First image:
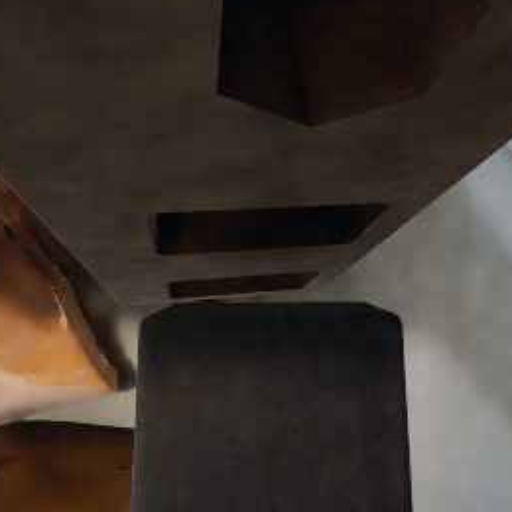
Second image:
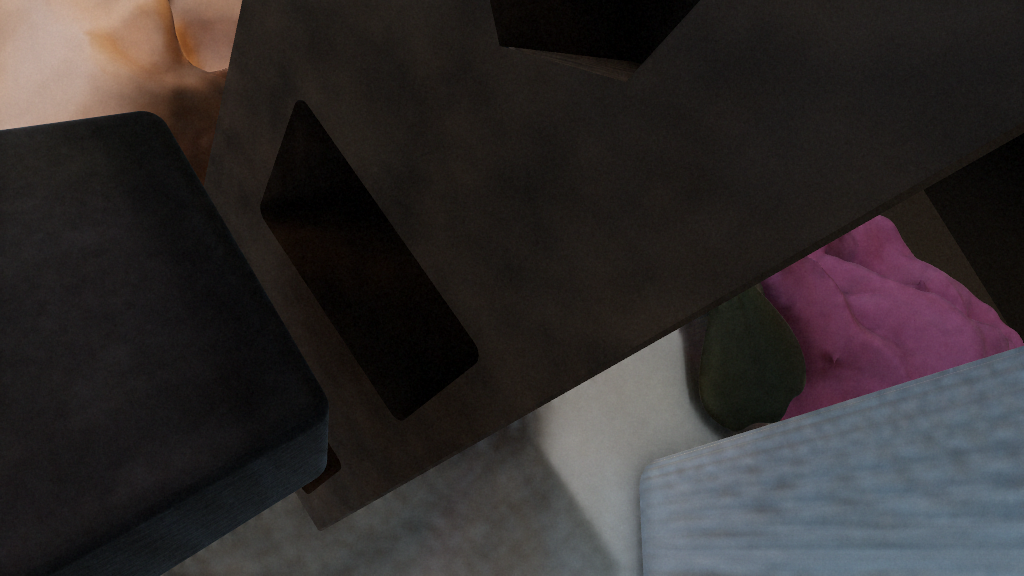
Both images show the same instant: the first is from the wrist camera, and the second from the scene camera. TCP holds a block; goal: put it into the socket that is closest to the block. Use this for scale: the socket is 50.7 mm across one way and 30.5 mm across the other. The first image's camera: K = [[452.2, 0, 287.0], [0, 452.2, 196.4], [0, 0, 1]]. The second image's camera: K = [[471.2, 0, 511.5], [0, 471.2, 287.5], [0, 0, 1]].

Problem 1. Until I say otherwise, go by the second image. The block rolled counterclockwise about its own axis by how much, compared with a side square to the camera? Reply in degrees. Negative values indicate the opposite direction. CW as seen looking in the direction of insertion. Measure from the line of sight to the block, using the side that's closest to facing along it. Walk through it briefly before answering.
Across its leading end, its midline runs from [183, 179] to [336, 442]
Square to the camera, that would run from [172, 130] to [322, 446]
So it's rolled about 31° counterclockwise
Answer: 31
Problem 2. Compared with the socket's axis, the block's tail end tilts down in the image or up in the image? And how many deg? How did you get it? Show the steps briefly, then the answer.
Leading end at [252, 298]
20 mm back along its center line: [75, 363]
If it were straight, that would be at [71, 357]
The difference has a component of 7.1 px down in the image
At about 8.9 px/mm, that's 7.1 / 8.9 = 0.8 mm
Its tail end leans asin(0.8 / 20) = 2° that way, so its leading end points up in the image
Answer: 2° down
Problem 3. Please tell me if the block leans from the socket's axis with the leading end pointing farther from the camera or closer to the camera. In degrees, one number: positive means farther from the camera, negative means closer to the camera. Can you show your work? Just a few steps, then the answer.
If it were straight, the block would be seen about 69° from end-on
It's seen about 83° from end-on
Its tail end leans 83 - 69 = 14° farther from the camera, so its leading end points closer to the camera
Answer: -14
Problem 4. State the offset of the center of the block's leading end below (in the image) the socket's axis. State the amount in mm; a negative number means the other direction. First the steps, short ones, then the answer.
Leading end at [252, 298], socket at [352, 272]
Gap along the axis ≈ 17.3 mm
Pushed straight in, it lands at [353, 264]
Its miss has a component of 6.7 px up in the image
Scale that way ≈ 5.93 px/mm
Offset = 6.7 / 5.93 = 1.1 mm
Answer: -1.1
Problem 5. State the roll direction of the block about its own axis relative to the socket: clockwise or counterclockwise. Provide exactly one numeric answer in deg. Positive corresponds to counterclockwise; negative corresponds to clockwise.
8
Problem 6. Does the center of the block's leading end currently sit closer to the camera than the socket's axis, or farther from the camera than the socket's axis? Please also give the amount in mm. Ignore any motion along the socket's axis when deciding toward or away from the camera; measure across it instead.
1.1 mm closer
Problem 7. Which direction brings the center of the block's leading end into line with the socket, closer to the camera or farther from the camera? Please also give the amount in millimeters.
1.1 mm farther
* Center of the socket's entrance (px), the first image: [265, 231]
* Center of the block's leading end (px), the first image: [271, 306]
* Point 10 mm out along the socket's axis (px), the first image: [270, 274]
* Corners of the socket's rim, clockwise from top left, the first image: [144, 213], [393, 202], [349, 244], [157, 256]
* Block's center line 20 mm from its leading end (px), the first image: [272, 405]
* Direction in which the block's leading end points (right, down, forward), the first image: [-0.01, -0.99, 0.15]
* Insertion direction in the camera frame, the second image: [0.59, -0.31, 0.75]
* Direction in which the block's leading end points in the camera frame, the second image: [0.74, -0.38, 0.56]
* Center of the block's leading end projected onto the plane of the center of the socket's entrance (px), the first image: [263, 229]
